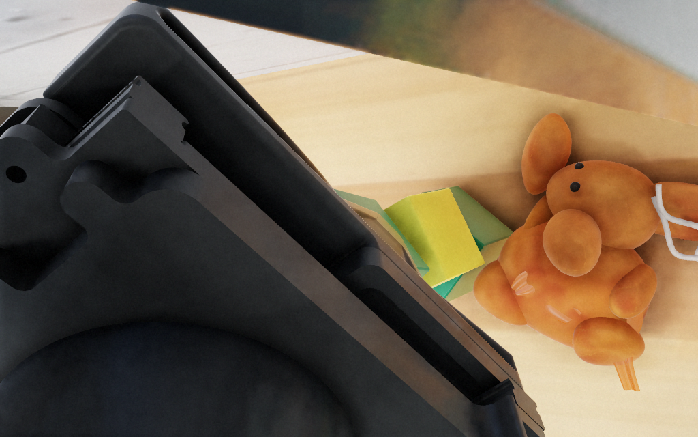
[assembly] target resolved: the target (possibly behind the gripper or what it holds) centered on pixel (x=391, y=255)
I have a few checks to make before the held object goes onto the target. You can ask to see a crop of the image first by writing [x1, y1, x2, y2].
[270, 190, 490, 410]
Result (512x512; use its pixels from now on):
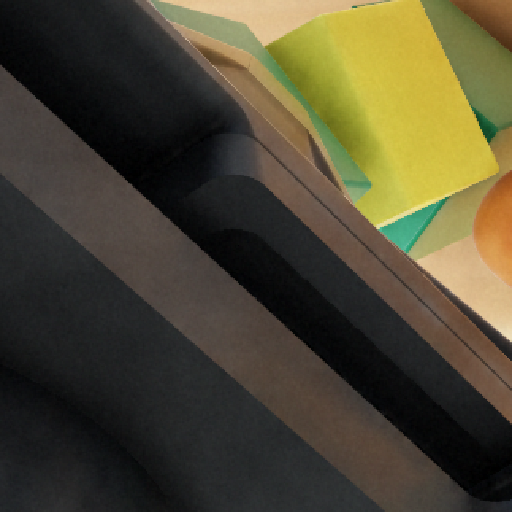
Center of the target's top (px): (282, 153)
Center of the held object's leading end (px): (234, 172)
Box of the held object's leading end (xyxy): [105, 21, 375, 325]
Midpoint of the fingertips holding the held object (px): (165, 157)
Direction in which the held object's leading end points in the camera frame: [0.48, 0.10, 0.87]
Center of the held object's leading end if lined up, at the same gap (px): (263, 159)
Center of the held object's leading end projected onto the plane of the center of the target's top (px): (253, 166)

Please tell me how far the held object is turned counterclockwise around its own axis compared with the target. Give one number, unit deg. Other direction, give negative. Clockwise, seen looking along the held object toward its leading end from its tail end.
18

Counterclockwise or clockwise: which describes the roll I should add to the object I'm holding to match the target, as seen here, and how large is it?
Clockwise, 18°.

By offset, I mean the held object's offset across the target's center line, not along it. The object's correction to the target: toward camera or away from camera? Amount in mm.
Toward camera, 5.1 mm.

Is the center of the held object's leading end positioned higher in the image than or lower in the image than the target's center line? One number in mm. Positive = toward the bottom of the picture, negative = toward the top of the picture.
0.6

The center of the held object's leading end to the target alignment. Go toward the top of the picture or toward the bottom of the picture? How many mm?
0.6 mm up

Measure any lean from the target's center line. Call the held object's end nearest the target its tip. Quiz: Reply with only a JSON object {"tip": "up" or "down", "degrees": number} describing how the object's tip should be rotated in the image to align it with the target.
{"tip": "up", "degrees": 10}

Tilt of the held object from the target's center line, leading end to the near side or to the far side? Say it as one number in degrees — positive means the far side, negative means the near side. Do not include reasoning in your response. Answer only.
9

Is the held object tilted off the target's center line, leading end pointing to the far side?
Yes
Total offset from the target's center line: 5.1 mm
